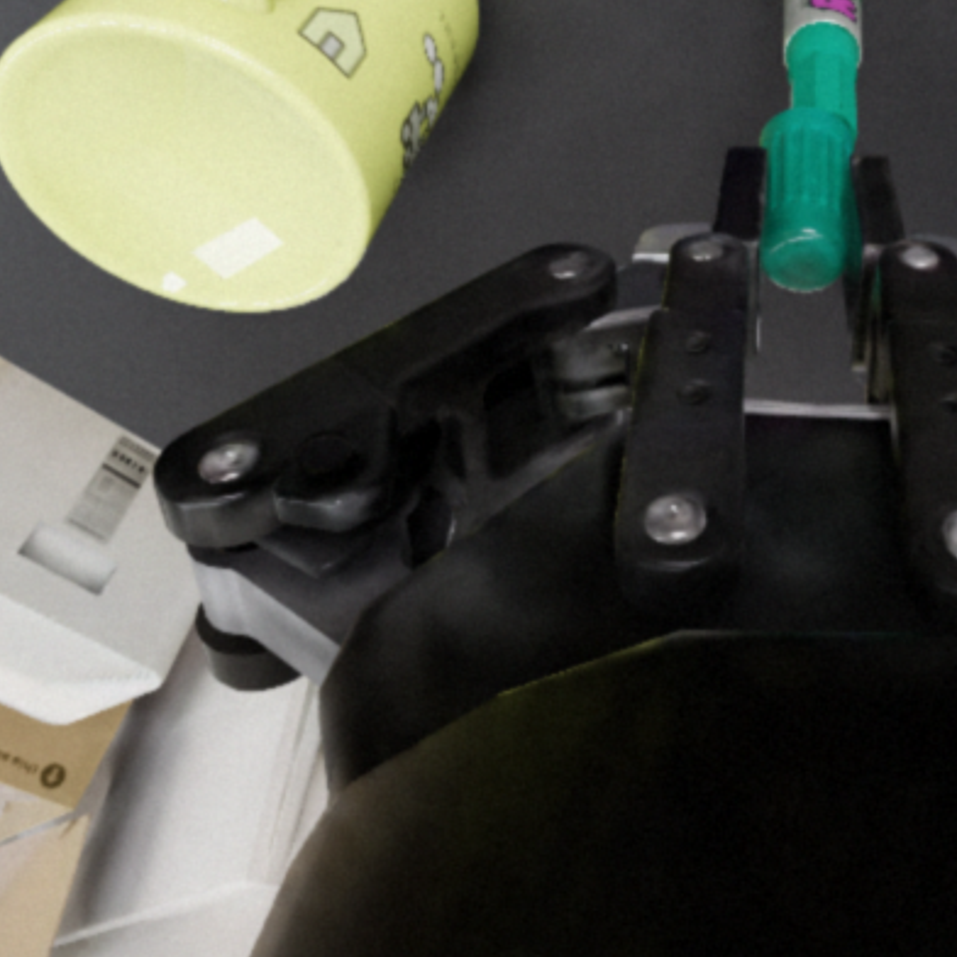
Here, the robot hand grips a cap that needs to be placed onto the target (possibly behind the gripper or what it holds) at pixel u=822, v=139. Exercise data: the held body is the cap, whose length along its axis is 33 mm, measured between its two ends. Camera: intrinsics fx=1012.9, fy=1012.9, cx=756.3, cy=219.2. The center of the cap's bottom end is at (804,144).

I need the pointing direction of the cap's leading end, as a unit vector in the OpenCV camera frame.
[0.05, -0.66, 0.75]

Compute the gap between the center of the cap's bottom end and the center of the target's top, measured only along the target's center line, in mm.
0.8 mm

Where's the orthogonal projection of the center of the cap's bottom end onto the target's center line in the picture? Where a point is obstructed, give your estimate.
(822,142)

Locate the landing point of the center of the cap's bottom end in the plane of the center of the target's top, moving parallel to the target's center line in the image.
(804,141)

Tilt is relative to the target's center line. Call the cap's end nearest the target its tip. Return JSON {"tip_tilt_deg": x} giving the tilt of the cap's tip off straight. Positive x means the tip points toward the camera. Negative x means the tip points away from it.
{"tip_tilt_deg": 2}

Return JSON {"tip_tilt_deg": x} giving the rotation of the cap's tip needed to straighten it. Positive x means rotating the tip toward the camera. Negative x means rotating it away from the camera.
{"tip_tilt_deg": -2}

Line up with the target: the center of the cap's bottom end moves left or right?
right

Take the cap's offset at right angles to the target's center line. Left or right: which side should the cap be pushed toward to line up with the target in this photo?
right

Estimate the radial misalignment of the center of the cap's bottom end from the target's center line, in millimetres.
3.3 mm
